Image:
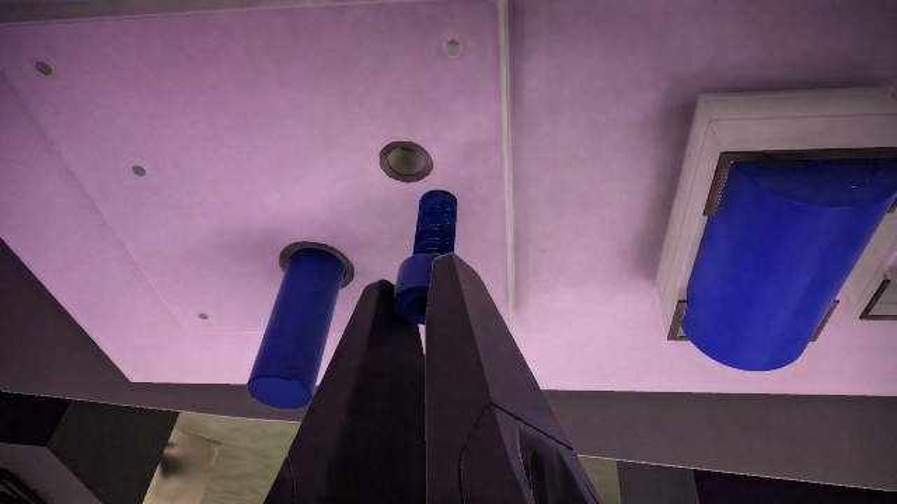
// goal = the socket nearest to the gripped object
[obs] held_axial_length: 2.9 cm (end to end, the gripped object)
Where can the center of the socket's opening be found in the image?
(405, 162)
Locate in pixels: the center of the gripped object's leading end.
(438, 201)
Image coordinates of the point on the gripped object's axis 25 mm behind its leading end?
(427, 293)
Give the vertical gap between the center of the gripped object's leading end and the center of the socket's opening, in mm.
15.8 mm
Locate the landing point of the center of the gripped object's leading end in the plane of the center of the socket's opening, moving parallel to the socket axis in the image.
(444, 156)
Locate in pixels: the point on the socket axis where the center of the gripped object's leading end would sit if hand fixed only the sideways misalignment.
(396, 207)
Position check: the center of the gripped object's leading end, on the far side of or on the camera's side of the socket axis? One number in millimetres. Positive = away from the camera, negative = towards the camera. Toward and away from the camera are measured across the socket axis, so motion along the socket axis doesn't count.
-3.8
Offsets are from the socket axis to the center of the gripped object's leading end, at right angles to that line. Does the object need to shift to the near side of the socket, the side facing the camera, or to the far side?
far
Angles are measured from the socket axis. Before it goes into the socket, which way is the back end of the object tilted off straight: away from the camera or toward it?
The back end is tilted 2° away from the camera.
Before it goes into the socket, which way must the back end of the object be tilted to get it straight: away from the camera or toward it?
The back end must be tilted 2° toward the camera.
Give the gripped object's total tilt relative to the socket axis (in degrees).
2°
